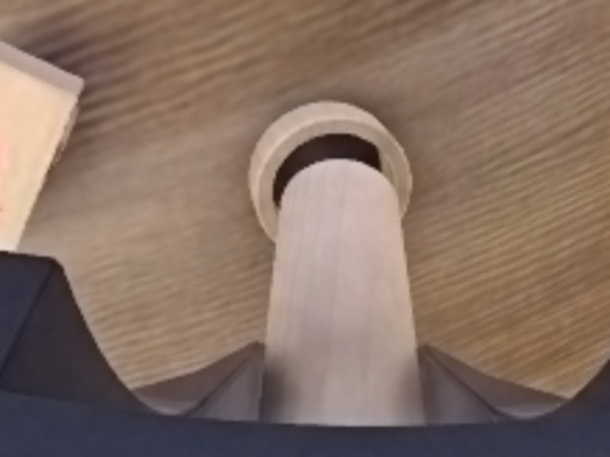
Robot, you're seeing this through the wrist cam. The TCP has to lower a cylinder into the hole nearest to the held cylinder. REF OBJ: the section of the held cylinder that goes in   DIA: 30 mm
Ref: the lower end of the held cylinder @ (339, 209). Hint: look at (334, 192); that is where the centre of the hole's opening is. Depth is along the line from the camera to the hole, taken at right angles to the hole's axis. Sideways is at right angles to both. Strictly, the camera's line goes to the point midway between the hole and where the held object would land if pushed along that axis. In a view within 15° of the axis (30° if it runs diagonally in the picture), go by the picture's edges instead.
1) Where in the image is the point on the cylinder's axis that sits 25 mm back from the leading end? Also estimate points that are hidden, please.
(339, 269)
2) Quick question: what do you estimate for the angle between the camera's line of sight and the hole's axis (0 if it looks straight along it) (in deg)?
25
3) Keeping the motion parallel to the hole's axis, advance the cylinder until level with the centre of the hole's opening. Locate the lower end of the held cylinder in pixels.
(334, 199)
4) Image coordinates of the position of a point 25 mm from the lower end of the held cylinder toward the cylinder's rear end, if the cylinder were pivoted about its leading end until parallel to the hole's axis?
(362, 250)
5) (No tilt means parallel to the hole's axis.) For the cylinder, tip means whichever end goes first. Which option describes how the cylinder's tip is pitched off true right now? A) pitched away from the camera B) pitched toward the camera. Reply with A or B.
B
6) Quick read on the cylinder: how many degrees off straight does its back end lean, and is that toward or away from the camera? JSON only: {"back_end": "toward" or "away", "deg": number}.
{"back_end": "away", "deg": 5}
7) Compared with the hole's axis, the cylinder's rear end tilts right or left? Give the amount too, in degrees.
15° left
